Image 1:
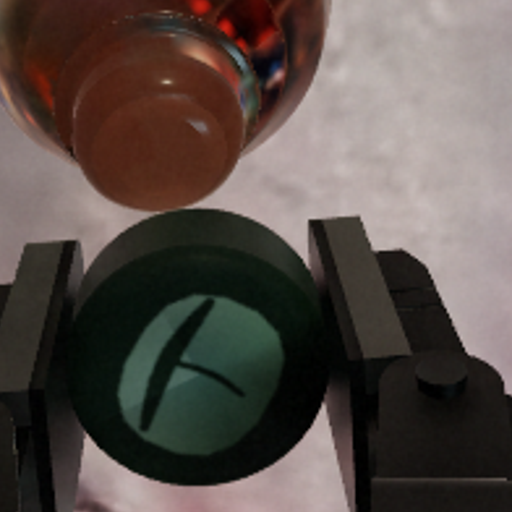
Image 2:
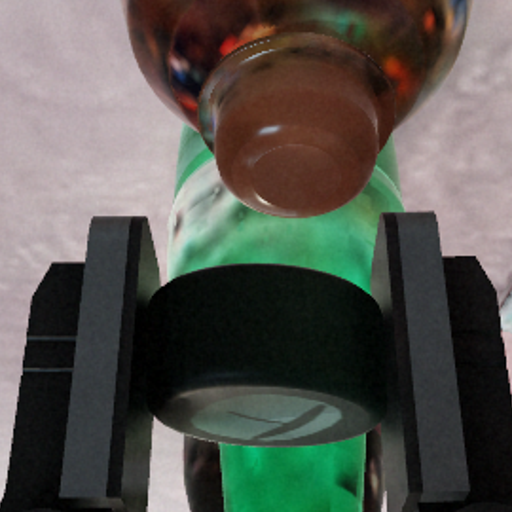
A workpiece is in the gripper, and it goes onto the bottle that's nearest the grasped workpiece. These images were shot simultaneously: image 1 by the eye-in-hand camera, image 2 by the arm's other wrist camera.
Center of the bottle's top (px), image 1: (159, 156)
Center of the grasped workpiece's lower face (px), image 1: (199, 314)
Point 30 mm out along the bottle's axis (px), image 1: (163, 294)
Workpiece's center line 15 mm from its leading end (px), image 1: (202, 374)
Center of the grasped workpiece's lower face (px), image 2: (264, 305)
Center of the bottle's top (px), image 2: (296, 177)
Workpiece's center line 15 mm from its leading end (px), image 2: (264, 415)
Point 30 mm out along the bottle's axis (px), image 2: (297, 331)
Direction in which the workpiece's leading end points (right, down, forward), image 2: [0.00, -0.90, 0.44]
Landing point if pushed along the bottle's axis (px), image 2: (267, 155)
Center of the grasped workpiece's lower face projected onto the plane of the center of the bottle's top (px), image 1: (190, 179)

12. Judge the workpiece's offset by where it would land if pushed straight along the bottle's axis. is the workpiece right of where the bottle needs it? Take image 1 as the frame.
yes

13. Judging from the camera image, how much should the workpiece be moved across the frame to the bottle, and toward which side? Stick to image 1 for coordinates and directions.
4.5 mm toward the left

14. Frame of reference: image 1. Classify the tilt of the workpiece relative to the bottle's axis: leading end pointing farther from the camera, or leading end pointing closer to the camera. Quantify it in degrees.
Farther, 16°

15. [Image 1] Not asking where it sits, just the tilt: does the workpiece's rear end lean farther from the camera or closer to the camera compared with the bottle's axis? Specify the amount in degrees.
Closer, 16°

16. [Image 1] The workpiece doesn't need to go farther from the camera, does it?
No, it doesn't.

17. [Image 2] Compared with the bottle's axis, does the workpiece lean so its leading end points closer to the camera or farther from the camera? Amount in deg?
Closer, 16°

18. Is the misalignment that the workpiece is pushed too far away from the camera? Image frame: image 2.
No

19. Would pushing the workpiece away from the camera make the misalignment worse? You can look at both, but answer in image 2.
No

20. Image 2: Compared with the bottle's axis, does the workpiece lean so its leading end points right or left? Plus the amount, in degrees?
Left, 1°
